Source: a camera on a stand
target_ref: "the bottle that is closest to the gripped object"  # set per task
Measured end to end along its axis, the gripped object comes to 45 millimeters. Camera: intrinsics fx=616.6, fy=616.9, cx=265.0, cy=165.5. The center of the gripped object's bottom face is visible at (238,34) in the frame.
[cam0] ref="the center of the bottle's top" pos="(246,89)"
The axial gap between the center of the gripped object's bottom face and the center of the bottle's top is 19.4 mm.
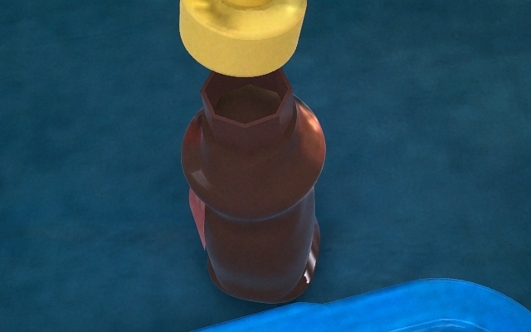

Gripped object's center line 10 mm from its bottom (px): (242,9)
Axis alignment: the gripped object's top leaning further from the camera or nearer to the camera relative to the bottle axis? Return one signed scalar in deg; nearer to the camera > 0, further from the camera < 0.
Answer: -1
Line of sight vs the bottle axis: 38°
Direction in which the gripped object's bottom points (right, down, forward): [-0.13, 0.53, 0.84]
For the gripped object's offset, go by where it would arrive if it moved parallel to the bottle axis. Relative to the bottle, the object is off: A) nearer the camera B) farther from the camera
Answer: B
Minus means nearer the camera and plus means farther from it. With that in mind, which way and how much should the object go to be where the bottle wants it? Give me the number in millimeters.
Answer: -6 mm
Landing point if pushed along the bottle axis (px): (243,75)
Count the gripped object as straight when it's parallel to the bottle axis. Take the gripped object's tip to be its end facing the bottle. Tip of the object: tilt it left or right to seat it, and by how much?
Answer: Right by 10°
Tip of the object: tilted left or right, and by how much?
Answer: Left by 10°
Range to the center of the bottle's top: 20.1 cm
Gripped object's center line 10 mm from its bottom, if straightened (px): (236,10)
